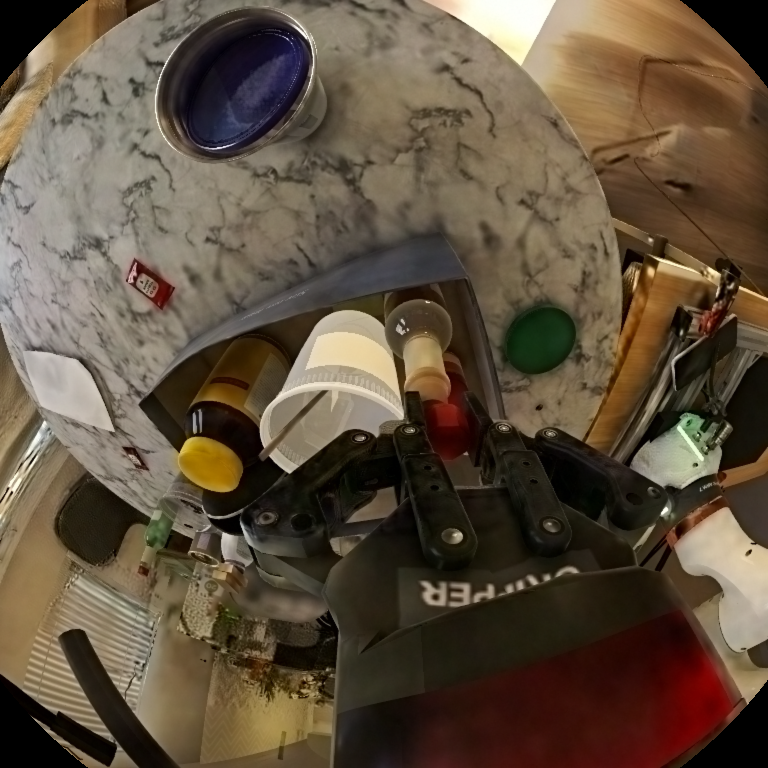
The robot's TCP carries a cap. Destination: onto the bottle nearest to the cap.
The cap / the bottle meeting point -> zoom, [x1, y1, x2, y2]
[380, 350, 480, 450]
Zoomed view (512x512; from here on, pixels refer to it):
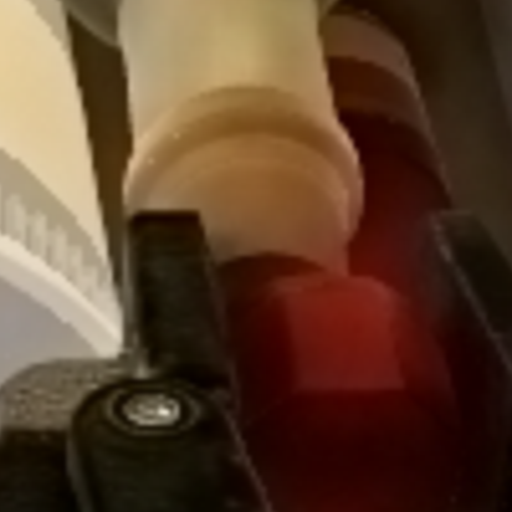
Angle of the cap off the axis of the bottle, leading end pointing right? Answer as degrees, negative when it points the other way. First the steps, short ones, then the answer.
Leading end at (312, 369)
10 mm back along its center line: (326, 444)
If it were straight, that would be at (325, 446)
The difference has a component of 1.5 px right
At about 11.11 px/mm, that's 1.5 / 11.11 = 0.1 mm
Its rear end leans asin(0.1 / 10) = 1° that way, so its leading end points left
Answer: -1
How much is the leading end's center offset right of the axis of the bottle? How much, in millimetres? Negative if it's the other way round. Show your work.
Leading end at (312, 369), bottle at (262, 319)
Gap along the axis ≈ 12.5 mm
Pushed straight on, it lands at (297, 281)
Its miss has a component of 40.9 px right
Scale that way ≈ 9.94 px/mm
Offset = 40.9 / 9.94 = 4.1 mm
Answer: +4.1
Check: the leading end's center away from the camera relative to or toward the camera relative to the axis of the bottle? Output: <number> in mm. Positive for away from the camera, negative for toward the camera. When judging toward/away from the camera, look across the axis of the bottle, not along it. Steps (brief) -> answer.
Leading end at (312, 369), bottle at (262, 319)
Gap along the axis ≈ 12.5 mm
Pushed straight on, it lands at (297, 281)
Its miss has a component of 32.0 px toward the camera
Scale that way ≈ 7.33 px/mm
Offset = 32.0 / 7.33 = 4.4 mm
Answer: -4.4
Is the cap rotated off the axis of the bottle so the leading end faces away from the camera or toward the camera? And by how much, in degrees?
away, 1 degree
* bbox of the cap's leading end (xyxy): [187, 271, 434, 457]
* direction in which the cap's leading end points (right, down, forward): [0.00, -0.60, 0.80]
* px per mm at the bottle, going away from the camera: 7.2
